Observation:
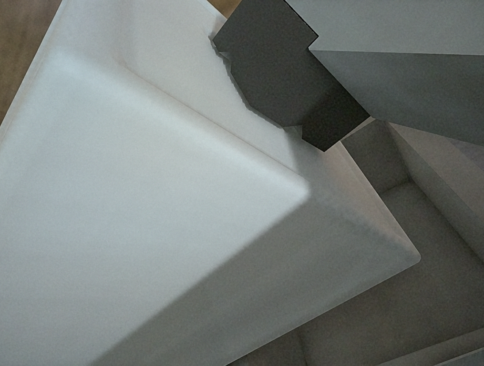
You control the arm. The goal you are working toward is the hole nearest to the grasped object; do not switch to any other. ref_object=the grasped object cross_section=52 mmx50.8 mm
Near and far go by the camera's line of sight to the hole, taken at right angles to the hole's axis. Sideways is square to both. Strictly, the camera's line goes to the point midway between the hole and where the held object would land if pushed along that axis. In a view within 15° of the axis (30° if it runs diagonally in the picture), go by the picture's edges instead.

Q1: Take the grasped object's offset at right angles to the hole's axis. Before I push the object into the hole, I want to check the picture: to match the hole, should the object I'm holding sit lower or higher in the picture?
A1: higher
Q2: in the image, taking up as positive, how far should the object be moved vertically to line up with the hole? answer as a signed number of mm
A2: +7.3 mm
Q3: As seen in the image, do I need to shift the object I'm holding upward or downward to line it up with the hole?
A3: upward
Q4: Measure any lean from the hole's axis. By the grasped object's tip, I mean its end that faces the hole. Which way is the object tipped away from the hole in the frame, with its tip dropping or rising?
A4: rising
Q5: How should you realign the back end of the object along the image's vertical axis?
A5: Tilt it up
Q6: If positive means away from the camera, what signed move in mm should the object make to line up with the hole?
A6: -9.2 mm
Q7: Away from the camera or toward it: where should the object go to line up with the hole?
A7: Toward it
